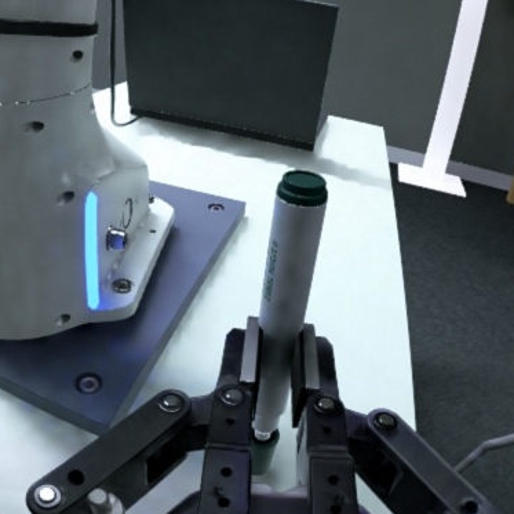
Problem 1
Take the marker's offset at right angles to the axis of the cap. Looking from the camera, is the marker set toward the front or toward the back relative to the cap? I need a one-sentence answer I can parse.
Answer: It is set toward the front.
